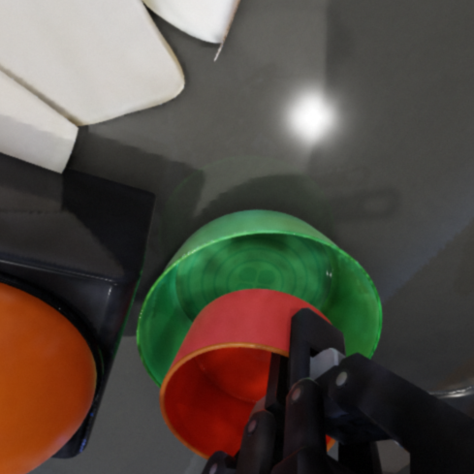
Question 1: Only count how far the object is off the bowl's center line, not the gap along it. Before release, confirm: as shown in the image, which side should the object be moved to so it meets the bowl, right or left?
Left
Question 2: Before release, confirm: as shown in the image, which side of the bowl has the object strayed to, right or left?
Right
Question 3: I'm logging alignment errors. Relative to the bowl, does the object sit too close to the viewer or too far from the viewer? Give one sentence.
It sits too close to the viewer.
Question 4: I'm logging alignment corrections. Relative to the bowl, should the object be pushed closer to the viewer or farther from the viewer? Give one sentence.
It should be pushed farther from the viewer.
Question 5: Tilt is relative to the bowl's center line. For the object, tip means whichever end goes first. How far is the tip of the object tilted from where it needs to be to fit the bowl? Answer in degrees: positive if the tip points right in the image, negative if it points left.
+15.4°
